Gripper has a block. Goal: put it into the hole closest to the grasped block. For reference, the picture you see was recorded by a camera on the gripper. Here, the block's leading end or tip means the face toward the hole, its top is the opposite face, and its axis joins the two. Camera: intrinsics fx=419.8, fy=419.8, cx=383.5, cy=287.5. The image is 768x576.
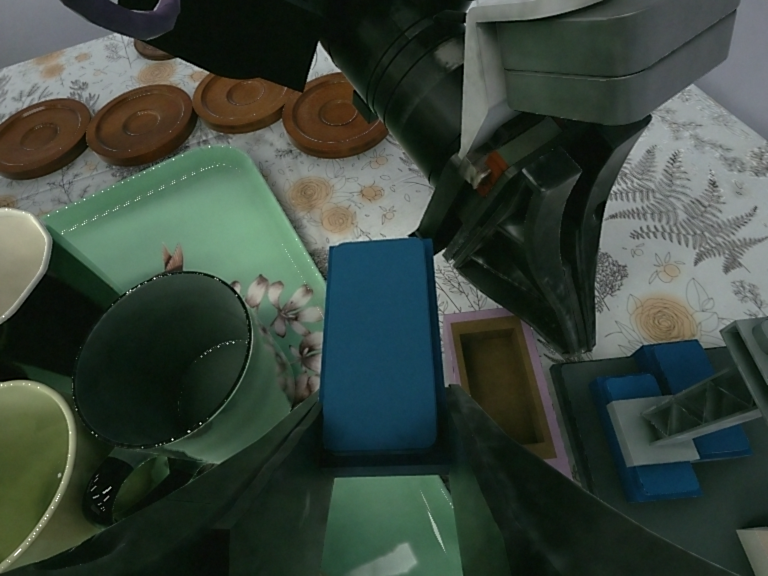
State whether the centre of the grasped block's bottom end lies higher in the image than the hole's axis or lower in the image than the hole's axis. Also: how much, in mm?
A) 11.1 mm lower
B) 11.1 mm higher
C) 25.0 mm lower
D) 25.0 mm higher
C
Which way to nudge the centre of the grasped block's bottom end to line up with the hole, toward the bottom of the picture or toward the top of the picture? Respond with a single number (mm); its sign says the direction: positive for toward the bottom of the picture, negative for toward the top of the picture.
-25.0
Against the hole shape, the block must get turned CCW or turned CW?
CCW
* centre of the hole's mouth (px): (498, 384)
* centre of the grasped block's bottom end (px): (387, 363)
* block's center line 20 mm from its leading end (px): (380, 336)
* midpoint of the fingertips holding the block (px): (384, 377)
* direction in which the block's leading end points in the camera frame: [0.11, 0.51, 0.86]
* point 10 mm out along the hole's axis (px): (501, 379)
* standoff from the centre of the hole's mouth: 114.9 mm
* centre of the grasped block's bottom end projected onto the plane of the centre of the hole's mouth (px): (407, 432)
